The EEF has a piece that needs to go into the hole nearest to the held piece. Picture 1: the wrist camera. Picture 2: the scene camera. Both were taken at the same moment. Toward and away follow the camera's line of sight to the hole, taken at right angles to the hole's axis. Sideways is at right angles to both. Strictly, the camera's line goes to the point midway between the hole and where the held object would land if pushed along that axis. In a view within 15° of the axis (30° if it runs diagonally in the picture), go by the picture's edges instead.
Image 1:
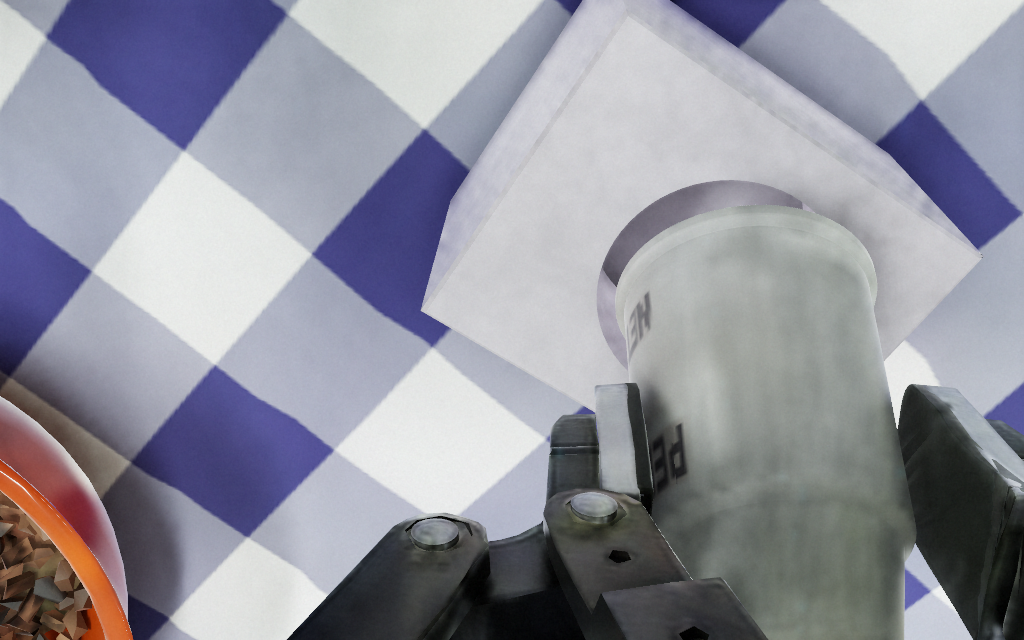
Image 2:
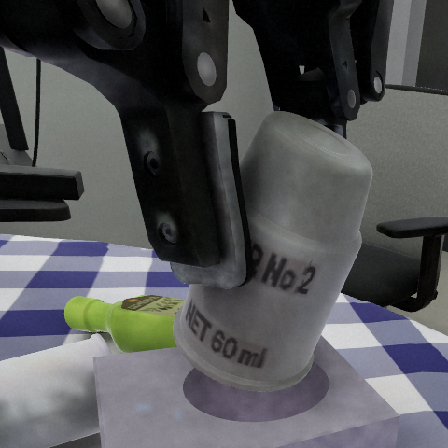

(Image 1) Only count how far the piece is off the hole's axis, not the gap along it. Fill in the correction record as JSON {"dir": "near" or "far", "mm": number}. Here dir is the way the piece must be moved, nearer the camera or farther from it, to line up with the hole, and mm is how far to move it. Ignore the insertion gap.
{"dir": "far", "mm": 5.2}

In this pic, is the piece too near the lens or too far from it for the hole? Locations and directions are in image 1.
Too near

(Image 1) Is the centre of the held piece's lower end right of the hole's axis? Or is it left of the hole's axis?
Right

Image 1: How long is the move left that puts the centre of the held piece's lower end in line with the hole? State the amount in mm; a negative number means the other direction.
4.0

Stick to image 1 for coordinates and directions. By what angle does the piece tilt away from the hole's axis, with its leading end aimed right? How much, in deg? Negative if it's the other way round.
9

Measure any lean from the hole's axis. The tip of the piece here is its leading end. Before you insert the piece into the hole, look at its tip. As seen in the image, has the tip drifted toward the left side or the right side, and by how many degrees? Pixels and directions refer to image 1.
The right side, 9 degrees

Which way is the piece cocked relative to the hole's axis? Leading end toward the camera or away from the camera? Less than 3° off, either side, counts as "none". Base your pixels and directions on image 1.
Toward

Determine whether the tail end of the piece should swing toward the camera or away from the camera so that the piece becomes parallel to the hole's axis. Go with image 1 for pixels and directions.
Toward
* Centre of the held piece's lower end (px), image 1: (742, 296)
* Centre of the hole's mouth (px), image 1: (719, 297)
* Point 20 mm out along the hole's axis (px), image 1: (735, 346)
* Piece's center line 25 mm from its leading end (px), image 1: (758, 410)
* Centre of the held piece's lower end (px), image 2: (247, 341)
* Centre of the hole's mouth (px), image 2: (259, 381)
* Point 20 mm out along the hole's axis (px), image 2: (258, 328)
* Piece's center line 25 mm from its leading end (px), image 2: (269, 283)
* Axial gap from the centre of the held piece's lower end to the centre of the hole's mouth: 12.6 mm
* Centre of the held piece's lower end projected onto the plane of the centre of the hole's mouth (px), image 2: (248, 373)
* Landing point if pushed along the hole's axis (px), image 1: (732, 267)

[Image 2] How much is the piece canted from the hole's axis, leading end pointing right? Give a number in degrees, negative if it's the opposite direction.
-17

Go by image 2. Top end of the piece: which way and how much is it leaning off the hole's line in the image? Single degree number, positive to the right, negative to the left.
17°
